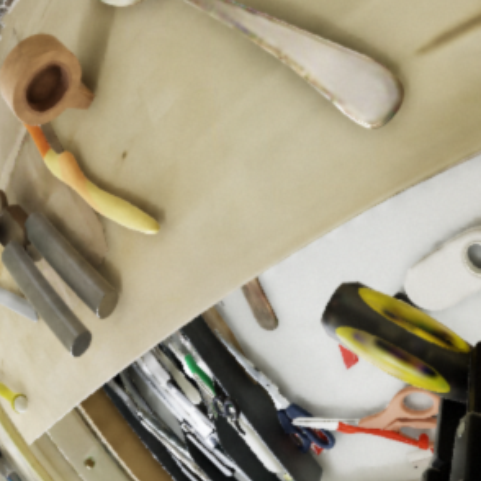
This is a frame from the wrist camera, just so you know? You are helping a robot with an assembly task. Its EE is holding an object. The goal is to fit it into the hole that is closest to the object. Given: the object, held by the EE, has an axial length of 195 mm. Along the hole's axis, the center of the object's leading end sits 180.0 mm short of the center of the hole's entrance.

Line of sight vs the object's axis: 79.0 deg
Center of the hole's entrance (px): (47, 88)
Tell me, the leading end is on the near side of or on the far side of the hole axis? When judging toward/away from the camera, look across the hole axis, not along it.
Far side
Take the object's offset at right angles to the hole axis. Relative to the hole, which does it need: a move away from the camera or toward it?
toward
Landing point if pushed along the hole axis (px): (82, 82)
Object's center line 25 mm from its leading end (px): (387, 333)
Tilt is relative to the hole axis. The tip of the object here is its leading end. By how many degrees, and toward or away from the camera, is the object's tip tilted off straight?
6.1 degrees, away from the camera.
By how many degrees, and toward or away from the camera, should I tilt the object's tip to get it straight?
6.1 degrees, toward the camera.
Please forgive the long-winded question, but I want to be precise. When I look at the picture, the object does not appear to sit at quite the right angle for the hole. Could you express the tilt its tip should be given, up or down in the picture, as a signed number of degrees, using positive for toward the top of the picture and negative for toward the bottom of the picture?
+8.8°
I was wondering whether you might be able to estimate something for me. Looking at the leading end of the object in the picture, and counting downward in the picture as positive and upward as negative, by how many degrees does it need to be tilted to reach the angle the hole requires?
-8.8°
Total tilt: 10.7 deg
